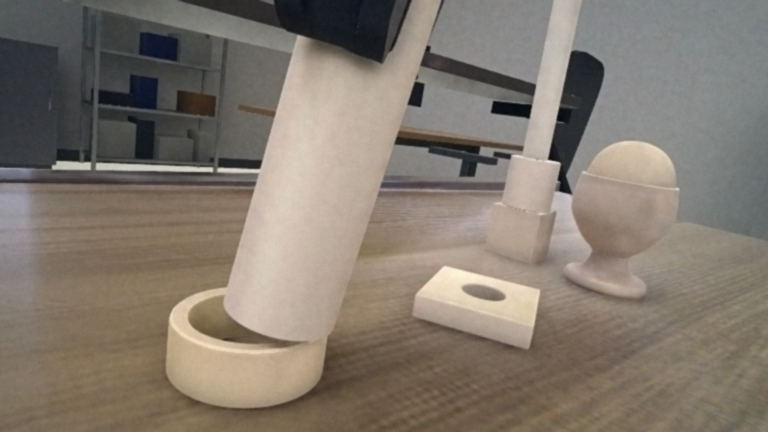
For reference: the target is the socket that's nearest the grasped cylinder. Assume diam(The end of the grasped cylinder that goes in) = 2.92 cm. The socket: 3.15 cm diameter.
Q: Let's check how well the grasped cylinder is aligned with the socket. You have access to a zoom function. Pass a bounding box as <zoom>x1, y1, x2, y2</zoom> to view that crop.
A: <zoom>20, 2, 450, 432</zoom>
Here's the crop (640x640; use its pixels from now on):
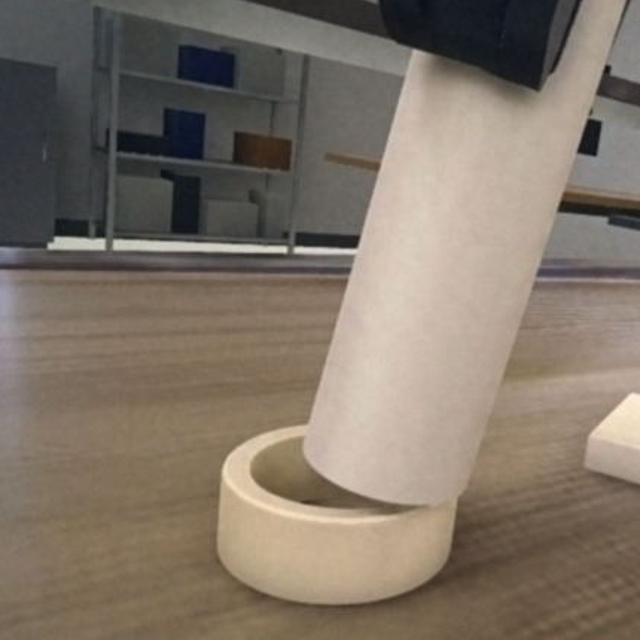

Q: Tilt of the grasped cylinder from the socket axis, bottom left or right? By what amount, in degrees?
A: left, 9°

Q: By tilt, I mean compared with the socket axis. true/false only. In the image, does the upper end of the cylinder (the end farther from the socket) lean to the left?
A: false

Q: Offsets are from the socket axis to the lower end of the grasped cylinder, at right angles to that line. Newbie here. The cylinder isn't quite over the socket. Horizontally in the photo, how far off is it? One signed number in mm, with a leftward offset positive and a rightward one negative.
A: -7.0 mm

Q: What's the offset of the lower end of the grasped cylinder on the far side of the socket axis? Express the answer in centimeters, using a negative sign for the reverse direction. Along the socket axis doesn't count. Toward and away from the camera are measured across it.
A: -0.41

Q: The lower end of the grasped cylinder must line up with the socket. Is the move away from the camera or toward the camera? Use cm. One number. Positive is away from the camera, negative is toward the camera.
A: 0.41
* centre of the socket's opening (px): x=346, y=463
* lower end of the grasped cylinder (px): x=386, y=462
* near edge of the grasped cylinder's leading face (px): x=384, y=502
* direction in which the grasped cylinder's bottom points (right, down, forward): [-0.31, 0.93, 0.18]
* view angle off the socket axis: 66°
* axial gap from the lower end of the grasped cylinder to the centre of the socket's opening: 0.25 cm
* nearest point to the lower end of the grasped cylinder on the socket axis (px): x=347, y=450
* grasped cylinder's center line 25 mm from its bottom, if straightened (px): x=402, y=325
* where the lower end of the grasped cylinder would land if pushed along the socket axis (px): x=385, y=475
